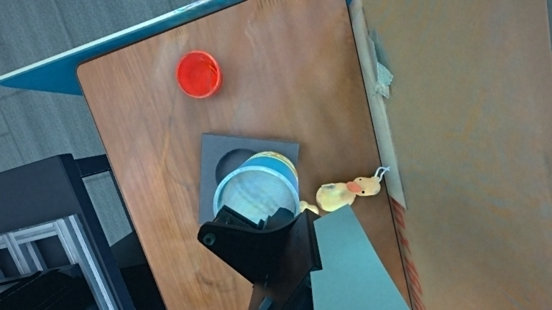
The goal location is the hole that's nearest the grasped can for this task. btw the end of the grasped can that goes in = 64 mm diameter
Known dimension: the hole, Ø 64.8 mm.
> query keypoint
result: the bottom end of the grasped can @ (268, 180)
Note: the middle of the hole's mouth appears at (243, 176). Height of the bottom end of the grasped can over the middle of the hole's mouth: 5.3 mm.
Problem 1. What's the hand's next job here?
Move the grasped can 30 mm left and 2 mm up in the image. Then slide it straight in.
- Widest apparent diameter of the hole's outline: 57 px
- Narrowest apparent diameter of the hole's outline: 54 px
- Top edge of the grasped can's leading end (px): (268, 151)
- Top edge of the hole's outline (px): (242, 148)
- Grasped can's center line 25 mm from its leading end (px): (265, 187)
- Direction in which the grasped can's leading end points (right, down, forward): [0.09, -0.16, 0.98]
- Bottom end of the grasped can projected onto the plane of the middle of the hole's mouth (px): (269, 178)
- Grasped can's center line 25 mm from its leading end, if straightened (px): (265, 187)
